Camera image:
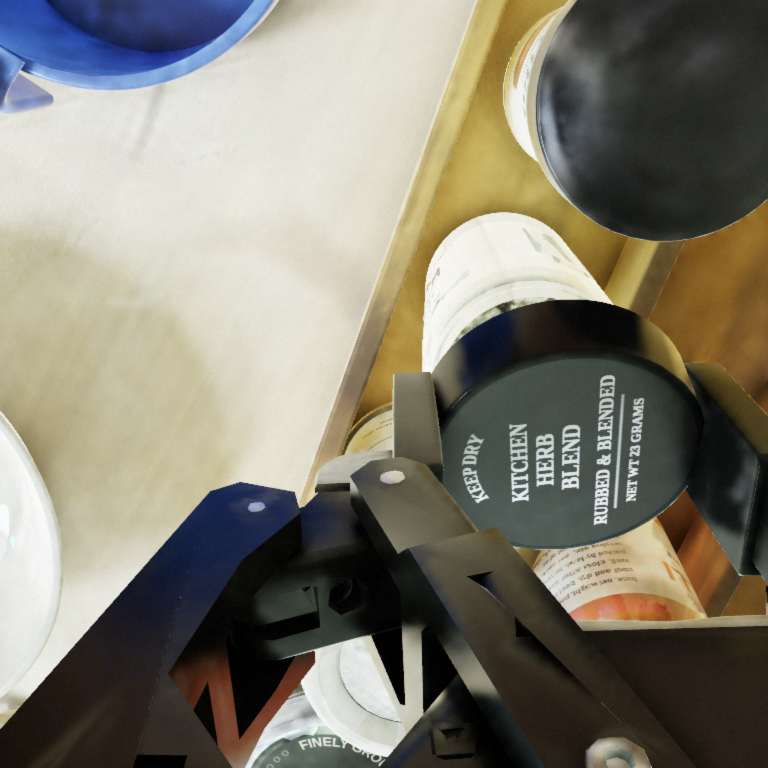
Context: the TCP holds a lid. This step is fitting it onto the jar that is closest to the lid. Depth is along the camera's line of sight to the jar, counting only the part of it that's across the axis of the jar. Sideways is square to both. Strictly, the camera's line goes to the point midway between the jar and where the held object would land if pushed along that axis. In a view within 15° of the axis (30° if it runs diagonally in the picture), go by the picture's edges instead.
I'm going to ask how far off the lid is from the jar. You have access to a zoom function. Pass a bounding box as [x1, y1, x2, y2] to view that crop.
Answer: [298, 110, 768, 580]
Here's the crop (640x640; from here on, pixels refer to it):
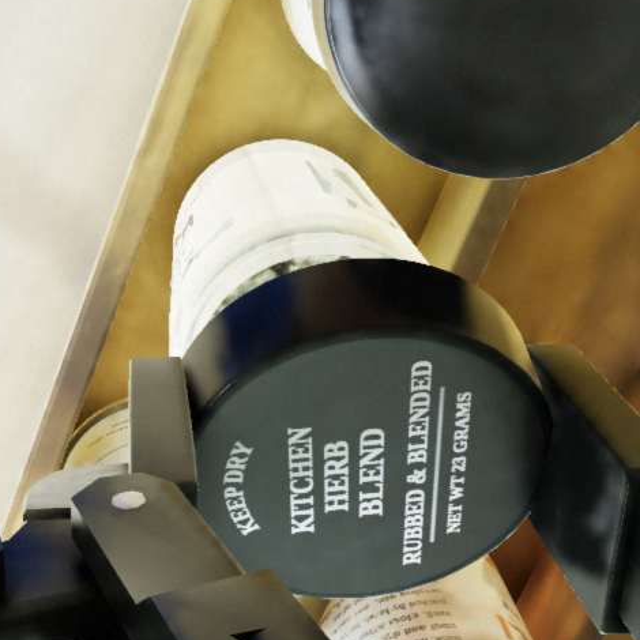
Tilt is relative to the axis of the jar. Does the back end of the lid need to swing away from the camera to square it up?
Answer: No
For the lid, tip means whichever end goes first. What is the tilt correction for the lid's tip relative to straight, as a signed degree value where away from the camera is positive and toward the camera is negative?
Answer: +20.7°
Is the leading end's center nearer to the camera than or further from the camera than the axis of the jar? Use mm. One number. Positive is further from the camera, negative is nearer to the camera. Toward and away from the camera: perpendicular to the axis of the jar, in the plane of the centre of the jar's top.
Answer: -3
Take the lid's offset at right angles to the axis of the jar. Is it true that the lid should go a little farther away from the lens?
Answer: Yes
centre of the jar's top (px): (320, 380)
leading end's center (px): (346, 405)
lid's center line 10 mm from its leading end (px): (358, 455)
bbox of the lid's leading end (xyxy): [168, 256, 529, 529]
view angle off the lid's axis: 42.2°
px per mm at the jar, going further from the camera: 6.1
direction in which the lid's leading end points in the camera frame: [-0.02, -0.63, 0.77]
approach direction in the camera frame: [0.05, -0.32, 0.95]
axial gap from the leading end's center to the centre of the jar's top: 22 mm
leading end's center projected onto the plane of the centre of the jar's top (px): (329, 356)
